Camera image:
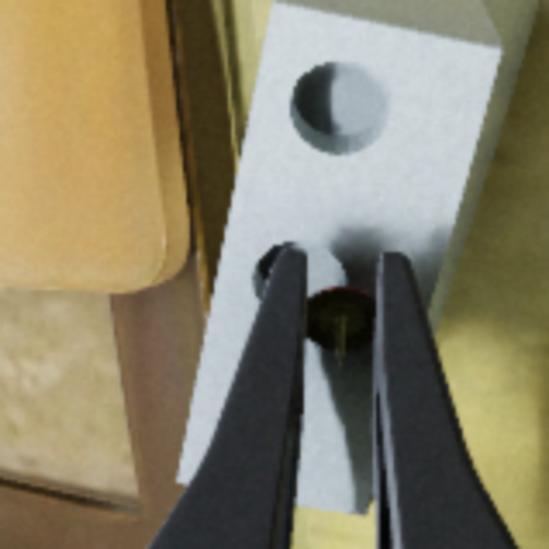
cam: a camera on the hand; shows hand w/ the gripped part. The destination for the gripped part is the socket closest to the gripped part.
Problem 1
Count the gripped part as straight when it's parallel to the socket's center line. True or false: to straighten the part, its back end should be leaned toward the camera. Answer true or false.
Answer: true

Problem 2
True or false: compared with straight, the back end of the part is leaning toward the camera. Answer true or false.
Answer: false

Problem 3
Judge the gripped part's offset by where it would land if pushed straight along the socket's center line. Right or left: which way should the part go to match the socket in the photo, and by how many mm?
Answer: Left, 5.7 mm

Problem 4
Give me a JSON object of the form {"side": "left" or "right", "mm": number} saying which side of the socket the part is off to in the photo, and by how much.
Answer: {"side": "right", "mm": 5.7}

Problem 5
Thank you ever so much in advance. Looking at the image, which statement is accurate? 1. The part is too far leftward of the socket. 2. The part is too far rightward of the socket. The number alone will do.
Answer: 2

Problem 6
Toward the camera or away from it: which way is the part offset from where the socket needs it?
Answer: Away
